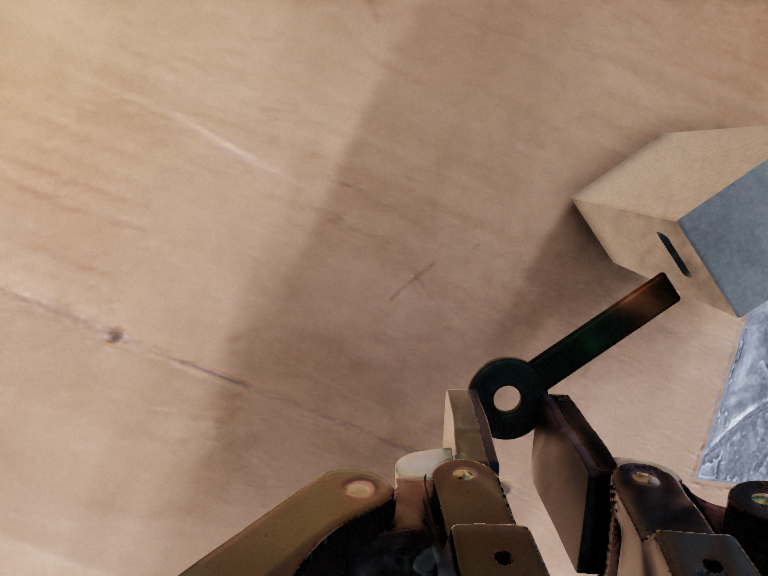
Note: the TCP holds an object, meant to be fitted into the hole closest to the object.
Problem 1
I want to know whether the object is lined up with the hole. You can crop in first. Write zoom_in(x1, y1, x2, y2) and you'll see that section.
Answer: zoom_in(530, 170, 750, 390)
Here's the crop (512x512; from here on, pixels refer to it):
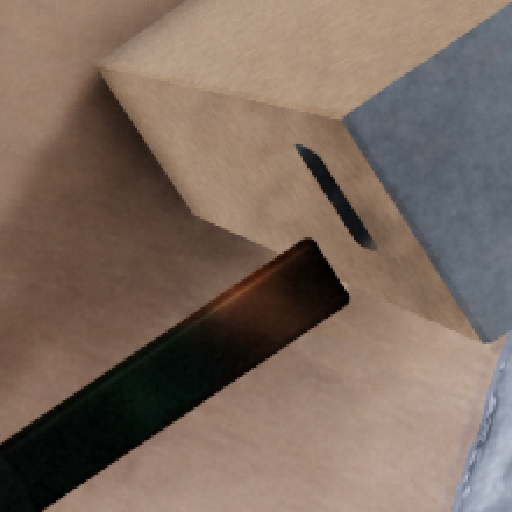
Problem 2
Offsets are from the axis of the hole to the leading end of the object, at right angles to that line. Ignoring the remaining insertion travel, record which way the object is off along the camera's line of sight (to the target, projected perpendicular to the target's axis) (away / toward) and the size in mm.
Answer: Away, 2.7 mm
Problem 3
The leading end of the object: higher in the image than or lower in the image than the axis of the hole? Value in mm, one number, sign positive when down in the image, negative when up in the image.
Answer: 5.3
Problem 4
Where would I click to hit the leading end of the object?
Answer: (333, 267)
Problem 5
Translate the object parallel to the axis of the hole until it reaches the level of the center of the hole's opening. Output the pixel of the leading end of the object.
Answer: (365, 246)
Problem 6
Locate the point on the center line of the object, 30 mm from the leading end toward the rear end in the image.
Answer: (75, 445)
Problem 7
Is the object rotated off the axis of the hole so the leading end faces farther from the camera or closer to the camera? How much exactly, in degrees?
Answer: Closer, 1.1°
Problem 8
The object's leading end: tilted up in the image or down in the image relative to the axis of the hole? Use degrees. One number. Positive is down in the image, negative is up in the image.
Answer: -0.8
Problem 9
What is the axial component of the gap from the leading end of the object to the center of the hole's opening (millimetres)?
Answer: 3.6 mm
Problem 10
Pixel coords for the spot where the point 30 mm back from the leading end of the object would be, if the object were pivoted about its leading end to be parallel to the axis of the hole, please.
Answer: (72, 442)
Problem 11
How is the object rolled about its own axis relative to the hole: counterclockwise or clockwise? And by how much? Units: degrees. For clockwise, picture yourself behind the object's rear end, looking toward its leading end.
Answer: Clockwise, 1.2°
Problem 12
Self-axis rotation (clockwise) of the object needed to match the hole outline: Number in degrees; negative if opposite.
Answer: -1.2
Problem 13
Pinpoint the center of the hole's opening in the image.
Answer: (336, 197)
